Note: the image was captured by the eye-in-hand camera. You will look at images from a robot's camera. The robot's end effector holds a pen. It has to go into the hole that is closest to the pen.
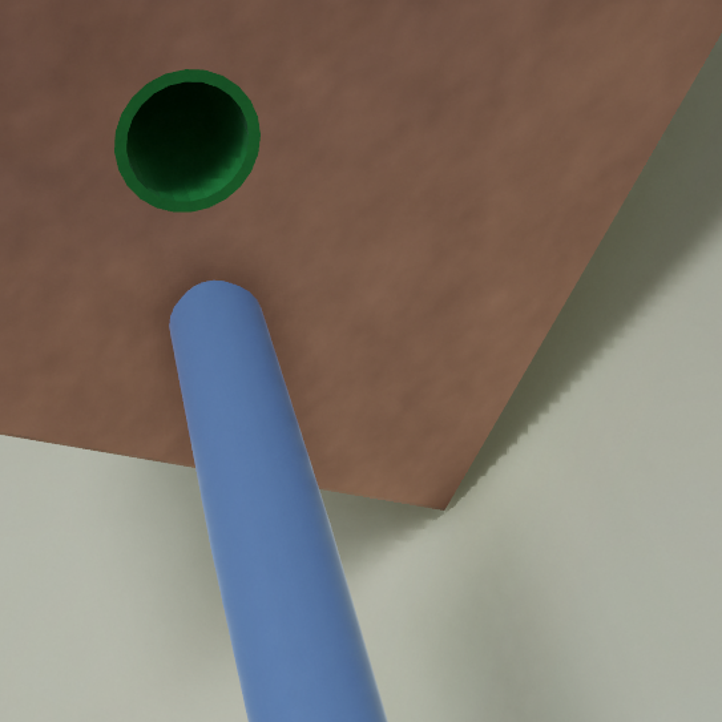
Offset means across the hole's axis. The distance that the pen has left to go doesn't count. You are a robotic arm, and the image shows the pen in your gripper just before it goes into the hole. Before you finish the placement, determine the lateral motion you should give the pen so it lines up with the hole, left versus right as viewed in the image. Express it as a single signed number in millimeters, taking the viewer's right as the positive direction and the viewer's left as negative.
+4.4 mm
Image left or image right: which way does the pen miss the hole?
Image left
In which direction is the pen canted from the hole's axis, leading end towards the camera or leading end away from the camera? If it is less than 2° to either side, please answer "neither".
neither
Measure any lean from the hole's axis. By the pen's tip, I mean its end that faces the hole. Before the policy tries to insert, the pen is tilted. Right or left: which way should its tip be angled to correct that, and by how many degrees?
Left, 5.1 degrees
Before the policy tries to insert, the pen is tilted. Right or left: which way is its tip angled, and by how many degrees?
Right, 5.1 degrees
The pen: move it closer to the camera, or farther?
Closer
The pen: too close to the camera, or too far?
Too far
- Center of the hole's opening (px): (188, 143)
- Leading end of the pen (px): (213, 310)
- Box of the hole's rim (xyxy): [126, 81, 248, 201]
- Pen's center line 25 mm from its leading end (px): (254, 474)
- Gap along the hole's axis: 1.60 cm
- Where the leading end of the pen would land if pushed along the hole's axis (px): (179, 226)
